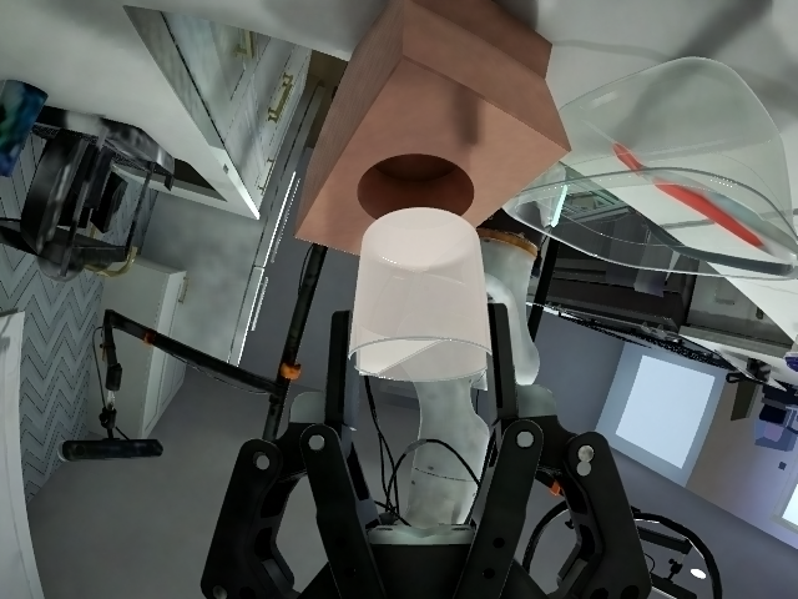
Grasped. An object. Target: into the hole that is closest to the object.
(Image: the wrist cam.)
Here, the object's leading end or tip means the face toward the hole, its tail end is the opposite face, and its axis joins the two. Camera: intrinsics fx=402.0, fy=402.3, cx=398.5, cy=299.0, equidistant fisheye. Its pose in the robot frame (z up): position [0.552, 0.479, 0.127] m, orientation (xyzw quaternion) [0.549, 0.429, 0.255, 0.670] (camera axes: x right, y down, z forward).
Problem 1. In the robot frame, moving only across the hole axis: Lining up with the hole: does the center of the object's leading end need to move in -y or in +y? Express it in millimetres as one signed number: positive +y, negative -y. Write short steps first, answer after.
Move right ≈ -2.0 mm, along [0.46, 0.84, -0.29]
Move away from the camera ≈ -3.0 mm, along [0.85, -0.32, 0.42]
y: -2.0 × 0.84 + -3.0 × -0.32 = -0.7 mm
Answer: -0.7

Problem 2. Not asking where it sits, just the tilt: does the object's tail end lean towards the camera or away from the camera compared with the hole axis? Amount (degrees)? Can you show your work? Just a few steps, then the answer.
Leading end at (420, 240)
30 mm back along its center line: (421, 312)
If it were straight, that would be at (420, 313)
The difference has a component of 0.2 px towards the camera
At about 1.17 px/mm, that's 0.2 / 1.17 = 0.2 mm
Its tail end leans asin(0.2 / 30) = 0° that way
Answer: 0°

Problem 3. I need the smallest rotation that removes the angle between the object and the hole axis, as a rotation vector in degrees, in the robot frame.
[0, 0, 0]

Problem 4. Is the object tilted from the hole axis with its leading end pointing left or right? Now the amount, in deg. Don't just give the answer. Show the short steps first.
Leading end at (420, 240)
30 mm back along its center line: (421, 312)
If it were straight, that would be at (420, 313)
The difference has a component of 0.2 px right
At about 2.91 px/mm, that's 0.2 / 2.91 = 0.1 mm
Its tail end leans asin(0.1 / 30) = 0° that way
Answer: 0°

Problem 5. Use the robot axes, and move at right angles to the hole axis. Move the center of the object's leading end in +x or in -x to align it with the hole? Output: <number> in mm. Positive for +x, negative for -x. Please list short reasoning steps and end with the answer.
Move right ≈ -2.0 mm, along [0.46, 0.84, -0.29]
Move away from the camera ≈ -3.0 mm, along [0.85, -0.32, 0.42]
x: -2.0 × 0.46 + -3.0 × 0.85 = -3.5 mm
Answer: -3.5

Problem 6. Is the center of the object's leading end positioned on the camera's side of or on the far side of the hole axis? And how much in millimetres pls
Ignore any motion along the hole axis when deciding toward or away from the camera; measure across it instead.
Far side, 3.0 mm

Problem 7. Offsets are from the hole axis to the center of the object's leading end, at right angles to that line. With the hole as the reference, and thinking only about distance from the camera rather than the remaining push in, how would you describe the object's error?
Further from the camera than the target

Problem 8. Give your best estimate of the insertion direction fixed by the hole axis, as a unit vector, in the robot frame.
[0.26, -0.44, -0.86]

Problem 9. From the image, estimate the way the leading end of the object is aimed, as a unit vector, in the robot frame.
[0.27, -0.45, -0.85]

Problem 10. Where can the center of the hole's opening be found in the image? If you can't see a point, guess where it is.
(415, 195)

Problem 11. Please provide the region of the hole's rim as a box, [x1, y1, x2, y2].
[357, 153, 474, 229]

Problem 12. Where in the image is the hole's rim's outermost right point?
(473, 196)

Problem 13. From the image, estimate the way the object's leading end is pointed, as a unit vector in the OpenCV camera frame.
[0.02, -0.90, 0.43]

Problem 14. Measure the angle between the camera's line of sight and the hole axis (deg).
50°

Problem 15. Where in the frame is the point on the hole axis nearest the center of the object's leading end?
(415, 235)

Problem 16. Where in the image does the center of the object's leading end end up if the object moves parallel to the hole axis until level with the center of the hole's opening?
(420, 200)
